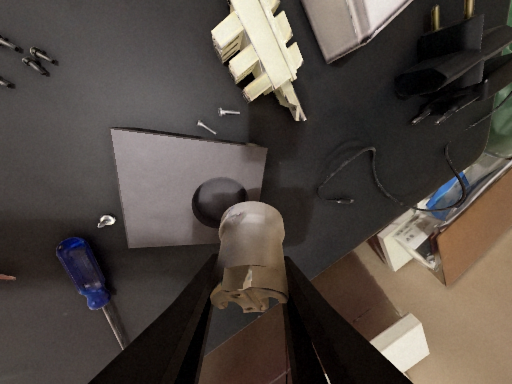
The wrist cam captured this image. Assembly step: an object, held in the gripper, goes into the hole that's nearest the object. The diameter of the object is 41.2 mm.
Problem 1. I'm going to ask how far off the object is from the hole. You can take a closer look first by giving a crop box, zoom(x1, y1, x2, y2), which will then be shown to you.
zoom(140, 170, 330, 360)
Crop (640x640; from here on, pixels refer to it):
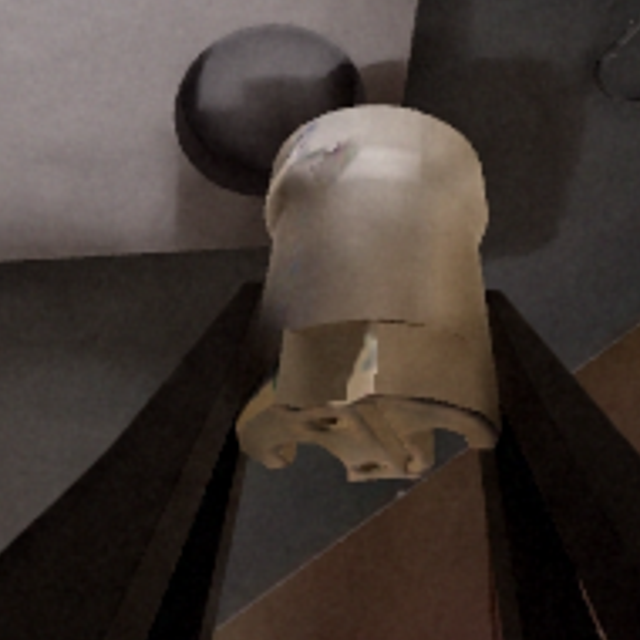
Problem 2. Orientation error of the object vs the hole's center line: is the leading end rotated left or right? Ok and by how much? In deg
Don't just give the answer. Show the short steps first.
Leading end at (377, 180)
30 mm back along its center line: (373, 334)
If it were straight, that would be at (426, 292)
The difference has a component of 61.3 px left
At about 6.78 px/mm, that's 61.3 / 6.78 = 9.0 mm
Its tail end leans asin(9.0 / 30) = 17° that way, so its leading end points right
Final answer: 17 deg right
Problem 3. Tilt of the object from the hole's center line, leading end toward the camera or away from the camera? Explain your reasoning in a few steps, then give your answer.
If it were straight, the object would be seen about 36° from end-on
It's seen about 50° from end-on
Its tail end leans 50 - 36 = 14° away from the camera, so its leading end points toward the camera
Final answer: Toward
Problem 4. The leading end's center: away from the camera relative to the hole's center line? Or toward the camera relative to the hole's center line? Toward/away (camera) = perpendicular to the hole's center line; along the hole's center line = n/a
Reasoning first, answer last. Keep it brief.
Leading end at (377, 180), hole at (274, 116)
Gap along the axis ≈ 20.4 mm
Pushed straight in, it lands at (356, 132)
Its miss has a component of 39.4 px away from the camera
Scale that way ≈ 3.92 px/mm
Offset = 39.4 / 3.92 = 10.1 mm
Final answer: Away
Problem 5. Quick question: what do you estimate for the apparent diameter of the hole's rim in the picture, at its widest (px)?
194
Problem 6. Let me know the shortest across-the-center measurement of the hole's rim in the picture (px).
172
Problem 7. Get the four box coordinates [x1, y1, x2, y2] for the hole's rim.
[173, 23, 366, 197]
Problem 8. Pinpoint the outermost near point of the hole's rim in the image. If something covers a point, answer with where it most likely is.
(245, 27)
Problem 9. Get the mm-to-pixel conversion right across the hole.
4.7
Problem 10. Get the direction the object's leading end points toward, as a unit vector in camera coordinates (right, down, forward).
[0.00, -0.62, 0.78]
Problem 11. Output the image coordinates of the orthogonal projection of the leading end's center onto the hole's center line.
(281, 164)
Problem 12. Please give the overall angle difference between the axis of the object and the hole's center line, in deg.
22
